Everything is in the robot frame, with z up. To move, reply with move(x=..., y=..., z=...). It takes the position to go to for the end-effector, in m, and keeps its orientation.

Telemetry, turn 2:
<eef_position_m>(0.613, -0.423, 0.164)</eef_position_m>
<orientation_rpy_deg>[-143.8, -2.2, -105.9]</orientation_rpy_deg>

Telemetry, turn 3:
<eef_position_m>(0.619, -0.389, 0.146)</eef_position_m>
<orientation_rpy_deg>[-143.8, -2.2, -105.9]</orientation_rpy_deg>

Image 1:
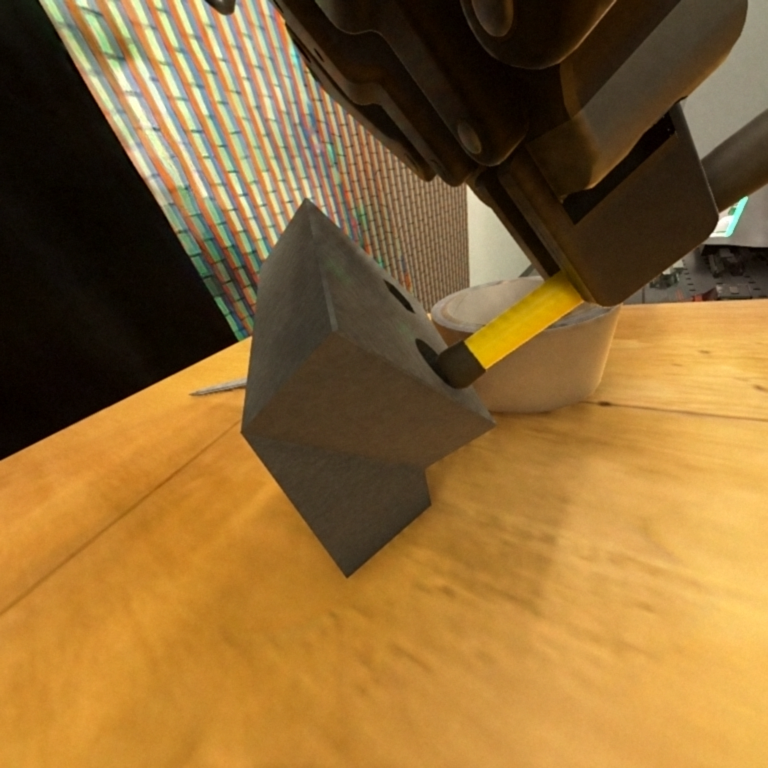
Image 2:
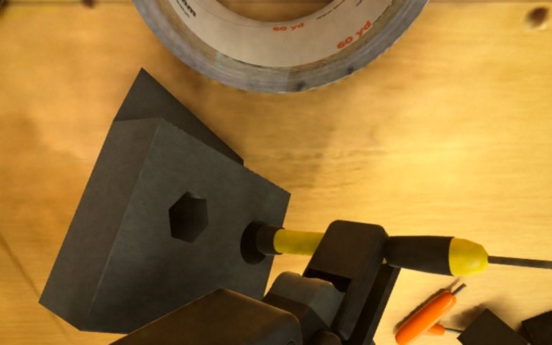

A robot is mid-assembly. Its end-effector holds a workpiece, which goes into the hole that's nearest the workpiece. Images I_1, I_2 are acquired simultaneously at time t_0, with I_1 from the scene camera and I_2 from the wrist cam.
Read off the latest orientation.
[-143.8, -2.2, -105.9]
